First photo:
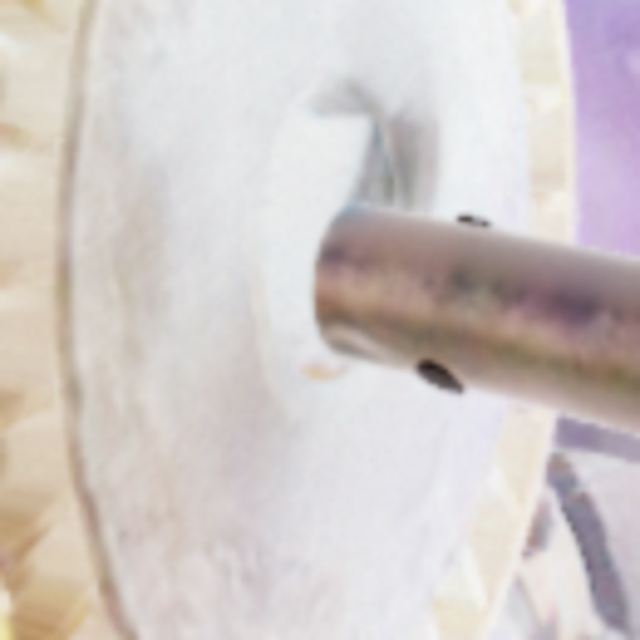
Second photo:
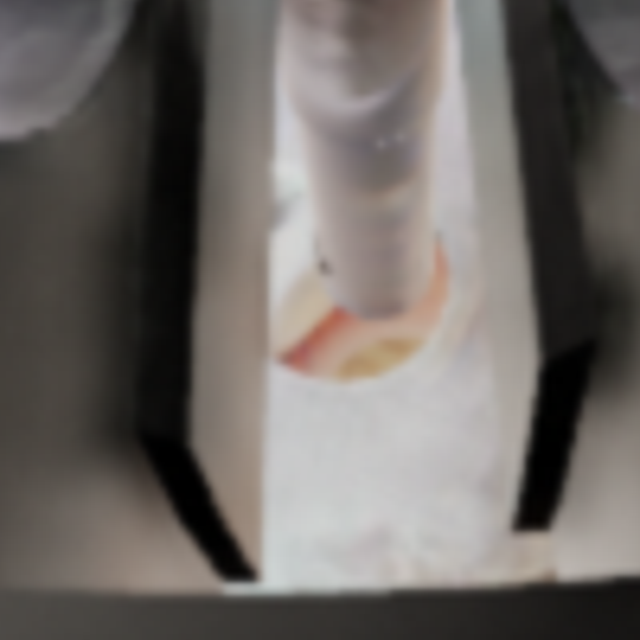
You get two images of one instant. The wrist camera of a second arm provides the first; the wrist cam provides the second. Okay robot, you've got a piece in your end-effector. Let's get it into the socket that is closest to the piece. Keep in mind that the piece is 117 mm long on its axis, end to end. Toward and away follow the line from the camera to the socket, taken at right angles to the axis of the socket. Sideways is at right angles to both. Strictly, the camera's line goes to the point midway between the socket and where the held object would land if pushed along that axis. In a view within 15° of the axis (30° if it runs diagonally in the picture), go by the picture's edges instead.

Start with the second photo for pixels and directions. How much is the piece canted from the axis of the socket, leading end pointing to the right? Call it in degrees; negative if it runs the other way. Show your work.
Leading end at (377, 269)
50 mm back along its center line: (368, 137)
If it were straight, that would be at (329, 137)
The difference has a component of 35.7 px to the right
At about 9.77 px/mm, that's 35.7 / 9.77 = 3.7 mm
Its rear end leans asin(3.7 / 50) = 4° that way, so its leading end points to the left
Final answer: -4
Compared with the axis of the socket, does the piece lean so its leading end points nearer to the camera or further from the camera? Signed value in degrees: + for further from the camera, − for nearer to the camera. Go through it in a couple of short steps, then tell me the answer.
If it were straight, the piece would be seen about 17° from end-on
It's seen about 16° from end-on
Its rear end leans 17 - 16 = 1° nearer to the camera, so its leading end points further from the camera
Final answer: 1
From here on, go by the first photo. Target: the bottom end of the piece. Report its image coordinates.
(348, 279)
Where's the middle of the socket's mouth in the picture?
(334, 233)
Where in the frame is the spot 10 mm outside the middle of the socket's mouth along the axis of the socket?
(416, 242)
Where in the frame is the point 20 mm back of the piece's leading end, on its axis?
(512, 316)
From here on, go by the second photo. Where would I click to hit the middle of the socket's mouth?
(343, 280)
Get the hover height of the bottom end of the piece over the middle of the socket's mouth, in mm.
3.5 mm
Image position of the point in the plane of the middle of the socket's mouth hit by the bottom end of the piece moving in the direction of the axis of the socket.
(379, 276)
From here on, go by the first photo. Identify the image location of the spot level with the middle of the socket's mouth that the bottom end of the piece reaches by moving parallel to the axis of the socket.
(319, 275)
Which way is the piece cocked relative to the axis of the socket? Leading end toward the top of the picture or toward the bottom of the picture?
up
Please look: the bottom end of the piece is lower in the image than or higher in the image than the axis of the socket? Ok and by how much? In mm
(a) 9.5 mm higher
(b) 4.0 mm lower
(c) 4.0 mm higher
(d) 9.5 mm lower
b
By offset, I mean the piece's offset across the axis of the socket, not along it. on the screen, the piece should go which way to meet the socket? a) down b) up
b
